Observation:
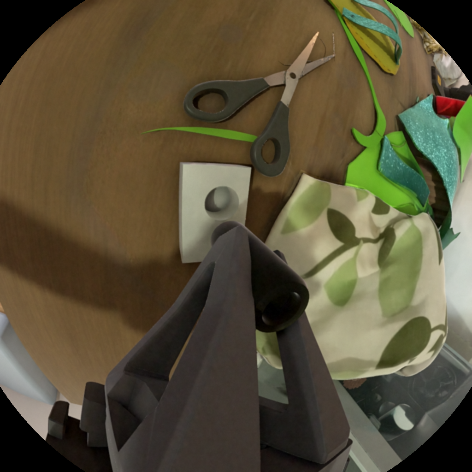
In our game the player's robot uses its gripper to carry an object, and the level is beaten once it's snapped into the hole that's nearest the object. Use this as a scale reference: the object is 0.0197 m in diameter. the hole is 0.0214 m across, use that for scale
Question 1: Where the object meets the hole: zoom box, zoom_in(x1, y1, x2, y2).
zoom_in(150, 190, 340, 380)
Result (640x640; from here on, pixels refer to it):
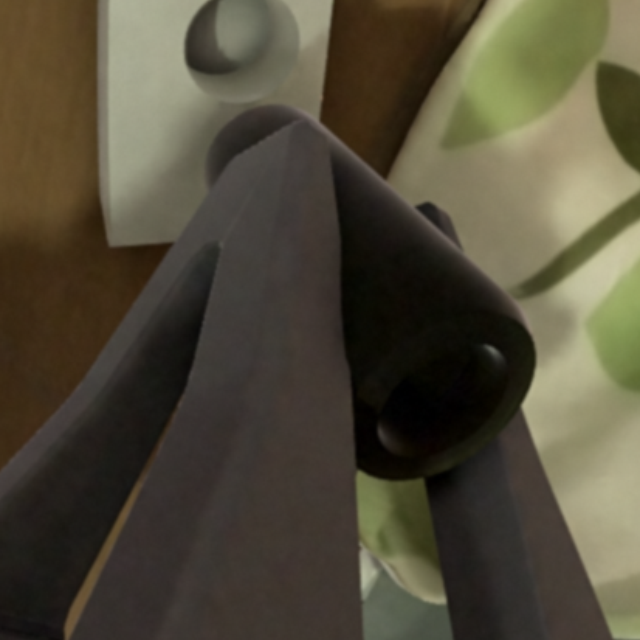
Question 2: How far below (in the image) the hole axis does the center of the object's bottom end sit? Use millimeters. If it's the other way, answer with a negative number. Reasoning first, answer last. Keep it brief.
Leading end at (266, 164), hole at (243, 46)
Gap along the axis ≈ 24.2 mm
Pushed straight in, it lands at (226, 109)
Its miss has a component of 61.1 px toward the bottom of the picture
Scale that way ≈ 5.29 px/mm
Offset = 61.1 / 5.29 = 11.6 mm
Answer: +11.6
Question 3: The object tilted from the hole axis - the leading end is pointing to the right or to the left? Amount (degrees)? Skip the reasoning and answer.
Right, 2 degrees
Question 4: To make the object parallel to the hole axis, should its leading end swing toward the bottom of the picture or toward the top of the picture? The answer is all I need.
Up
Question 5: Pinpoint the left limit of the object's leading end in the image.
(203, 172)
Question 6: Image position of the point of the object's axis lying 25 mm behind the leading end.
(323, 241)
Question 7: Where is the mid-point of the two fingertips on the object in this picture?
(343, 182)
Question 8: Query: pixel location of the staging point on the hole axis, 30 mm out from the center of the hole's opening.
(302, 101)
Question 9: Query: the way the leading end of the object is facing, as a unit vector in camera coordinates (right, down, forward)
[-0.30, -0.34, 0.89]
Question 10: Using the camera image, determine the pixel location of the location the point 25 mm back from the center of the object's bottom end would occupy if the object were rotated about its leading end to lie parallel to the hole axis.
(330, 251)
